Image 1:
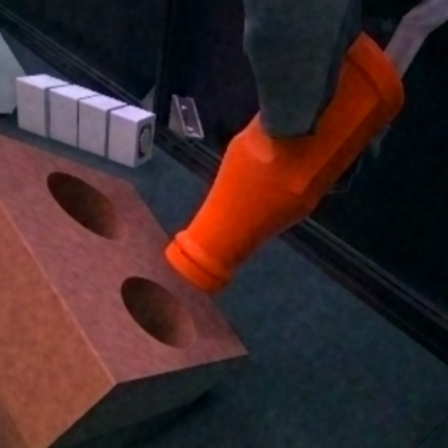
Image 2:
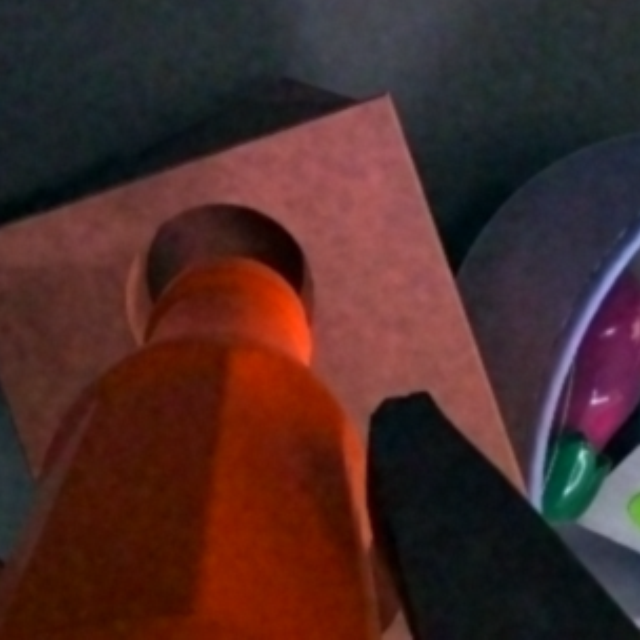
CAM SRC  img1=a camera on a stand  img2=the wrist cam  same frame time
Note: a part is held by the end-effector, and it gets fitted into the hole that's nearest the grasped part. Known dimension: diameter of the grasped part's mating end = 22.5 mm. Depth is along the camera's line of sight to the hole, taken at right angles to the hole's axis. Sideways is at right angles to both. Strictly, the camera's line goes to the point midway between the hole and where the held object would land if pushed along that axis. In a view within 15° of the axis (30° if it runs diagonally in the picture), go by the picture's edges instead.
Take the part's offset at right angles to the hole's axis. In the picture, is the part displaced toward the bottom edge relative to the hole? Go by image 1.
No
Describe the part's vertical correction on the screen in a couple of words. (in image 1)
Move it down
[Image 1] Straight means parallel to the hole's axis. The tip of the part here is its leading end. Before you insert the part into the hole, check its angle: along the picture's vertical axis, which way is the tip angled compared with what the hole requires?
Down
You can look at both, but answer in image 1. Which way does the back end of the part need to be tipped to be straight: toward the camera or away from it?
The back end needs to be tipped toward the camera.
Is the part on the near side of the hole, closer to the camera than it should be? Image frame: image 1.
Yes
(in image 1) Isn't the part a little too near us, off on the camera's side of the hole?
Yes
